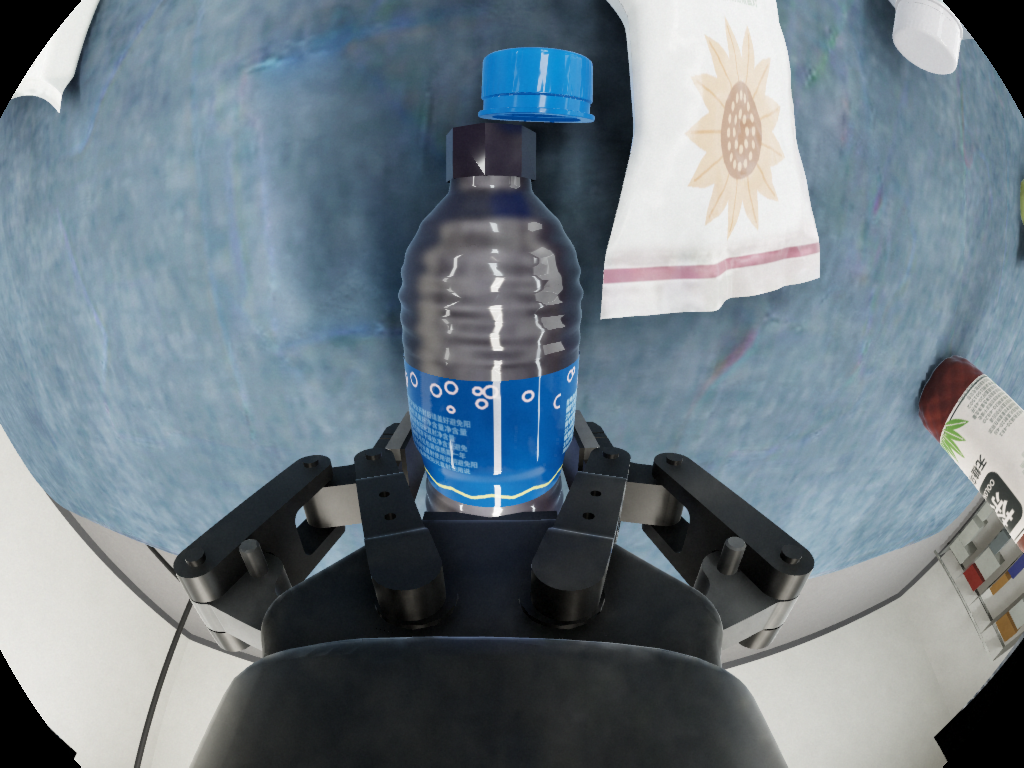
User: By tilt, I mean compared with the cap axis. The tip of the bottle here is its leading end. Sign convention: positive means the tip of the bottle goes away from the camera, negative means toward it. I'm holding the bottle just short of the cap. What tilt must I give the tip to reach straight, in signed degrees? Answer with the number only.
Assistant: -11
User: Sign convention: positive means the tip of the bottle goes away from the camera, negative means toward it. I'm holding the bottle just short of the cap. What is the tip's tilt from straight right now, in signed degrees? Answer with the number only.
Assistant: 11
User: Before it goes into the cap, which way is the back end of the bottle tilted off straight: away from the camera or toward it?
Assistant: The back end is tilted 11° toward the camera.
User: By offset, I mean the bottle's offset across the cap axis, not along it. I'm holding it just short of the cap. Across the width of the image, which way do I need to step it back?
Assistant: To the right.
